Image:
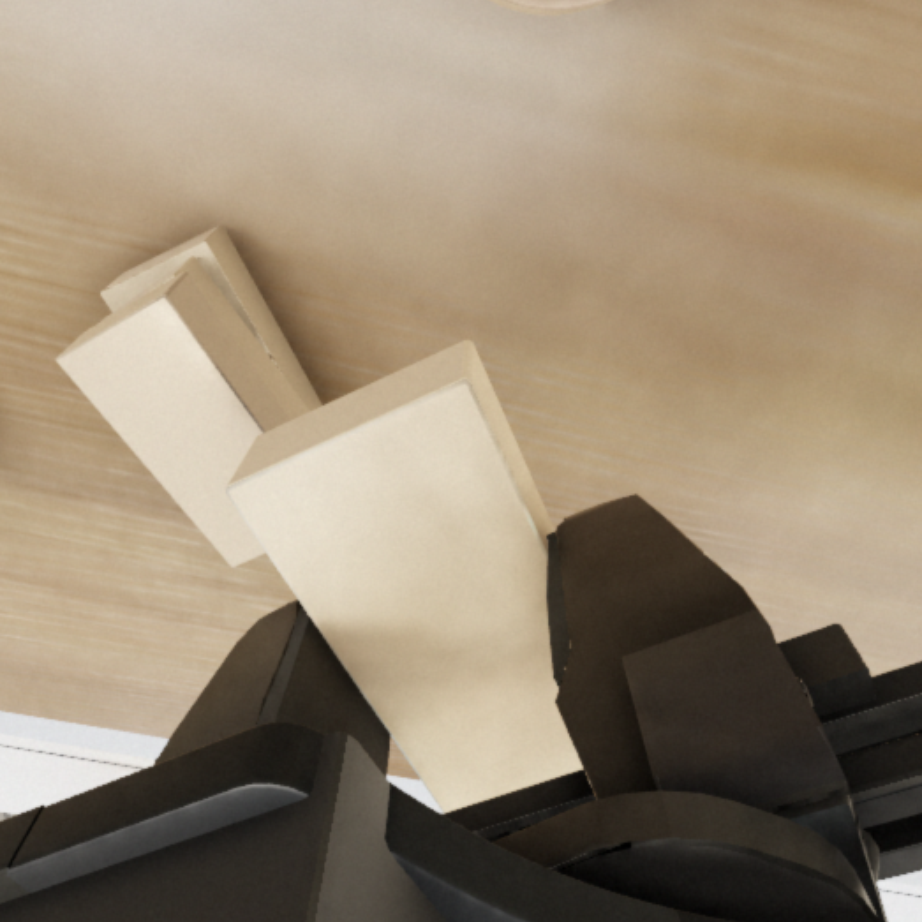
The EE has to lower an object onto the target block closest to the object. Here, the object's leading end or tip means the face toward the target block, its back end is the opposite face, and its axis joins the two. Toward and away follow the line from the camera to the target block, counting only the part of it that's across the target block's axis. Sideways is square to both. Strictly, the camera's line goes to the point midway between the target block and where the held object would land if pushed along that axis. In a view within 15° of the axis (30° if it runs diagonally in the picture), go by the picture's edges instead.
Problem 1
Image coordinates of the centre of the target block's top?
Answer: (202, 448)
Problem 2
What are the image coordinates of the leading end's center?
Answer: (460, 582)
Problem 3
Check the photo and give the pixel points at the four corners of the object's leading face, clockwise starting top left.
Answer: (252, 437), (470, 336), (629, 700), (453, 753)
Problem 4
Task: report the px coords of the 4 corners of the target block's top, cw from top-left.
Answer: (54, 359), (166, 293), (331, 524), (230, 568)
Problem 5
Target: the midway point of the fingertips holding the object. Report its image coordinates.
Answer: (459, 606)
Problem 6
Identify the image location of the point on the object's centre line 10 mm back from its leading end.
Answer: (458, 624)
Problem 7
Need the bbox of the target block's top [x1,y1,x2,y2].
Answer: [54, 293, 331, 568]
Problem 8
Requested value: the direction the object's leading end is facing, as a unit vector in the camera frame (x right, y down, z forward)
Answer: [0.04, -0.57, 0.82]
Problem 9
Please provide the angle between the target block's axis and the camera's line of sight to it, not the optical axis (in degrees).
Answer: 33.9°
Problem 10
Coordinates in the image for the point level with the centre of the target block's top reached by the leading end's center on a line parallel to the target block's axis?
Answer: (467, 382)
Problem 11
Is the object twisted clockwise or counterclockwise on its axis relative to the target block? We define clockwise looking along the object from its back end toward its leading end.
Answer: clockwise
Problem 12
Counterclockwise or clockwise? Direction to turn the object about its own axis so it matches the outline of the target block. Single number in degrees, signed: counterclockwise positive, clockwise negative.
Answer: +1.9
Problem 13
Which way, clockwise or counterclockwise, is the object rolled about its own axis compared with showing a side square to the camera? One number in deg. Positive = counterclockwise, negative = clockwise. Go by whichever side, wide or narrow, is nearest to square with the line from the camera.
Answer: +26.3
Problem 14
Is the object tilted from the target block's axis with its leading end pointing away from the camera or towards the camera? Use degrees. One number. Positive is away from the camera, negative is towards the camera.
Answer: +4.9
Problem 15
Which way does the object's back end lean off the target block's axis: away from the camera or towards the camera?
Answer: towards
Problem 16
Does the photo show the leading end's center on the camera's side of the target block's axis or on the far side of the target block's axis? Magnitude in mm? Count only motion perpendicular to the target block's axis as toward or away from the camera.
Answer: camera's side, 36.7 mm
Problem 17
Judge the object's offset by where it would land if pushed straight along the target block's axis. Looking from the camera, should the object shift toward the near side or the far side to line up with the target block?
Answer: Far side
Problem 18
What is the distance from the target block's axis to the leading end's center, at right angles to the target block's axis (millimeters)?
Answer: 60.4 mm
